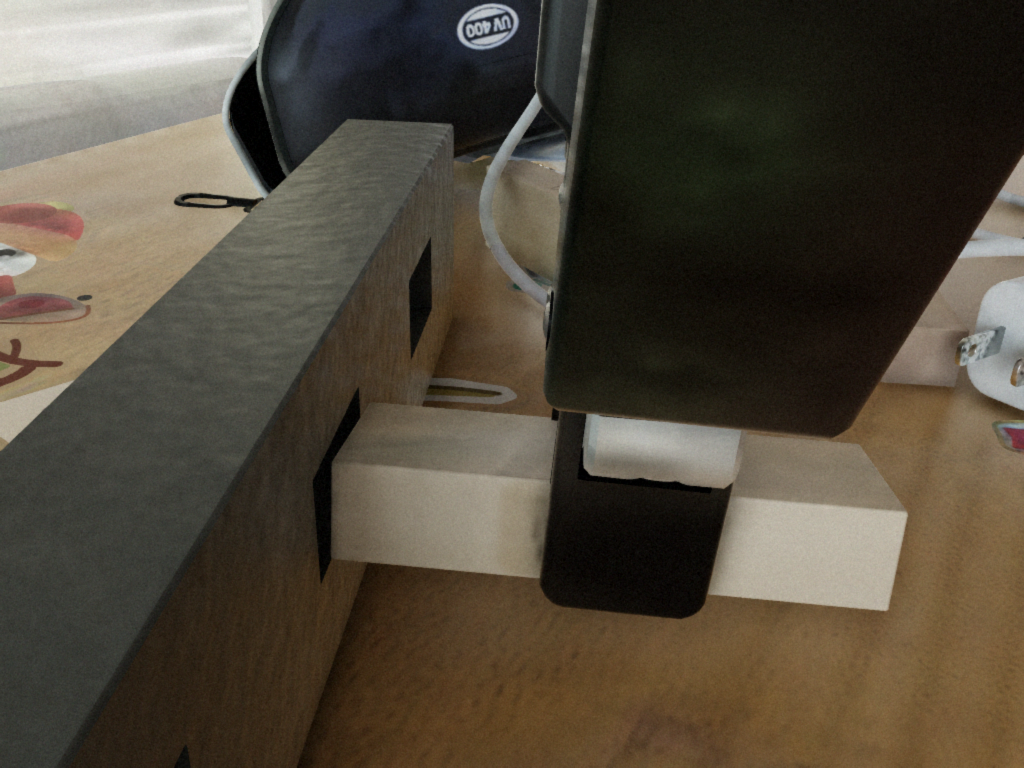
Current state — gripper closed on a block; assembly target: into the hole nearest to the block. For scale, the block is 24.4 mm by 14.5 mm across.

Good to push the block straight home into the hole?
No. Twist the block 9° anticlockwise, as seen from its tail end. Then push it straight in.

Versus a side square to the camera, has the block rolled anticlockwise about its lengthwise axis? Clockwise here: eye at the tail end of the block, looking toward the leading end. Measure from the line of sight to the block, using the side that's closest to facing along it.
Yes

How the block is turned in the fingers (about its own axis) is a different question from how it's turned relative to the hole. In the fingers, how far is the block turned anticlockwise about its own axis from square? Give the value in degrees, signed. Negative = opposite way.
-11

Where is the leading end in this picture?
(351, 475)

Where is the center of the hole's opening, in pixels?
(340, 479)

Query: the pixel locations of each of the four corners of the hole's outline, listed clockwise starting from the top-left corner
(358, 385), (363, 479), (320, 585), (312, 480)

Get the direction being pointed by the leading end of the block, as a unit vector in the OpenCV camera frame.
[-1.00, -0.08, 0.05]

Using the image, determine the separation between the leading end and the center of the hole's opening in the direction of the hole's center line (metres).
0.0015 m

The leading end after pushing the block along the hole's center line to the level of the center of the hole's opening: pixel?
(341, 474)
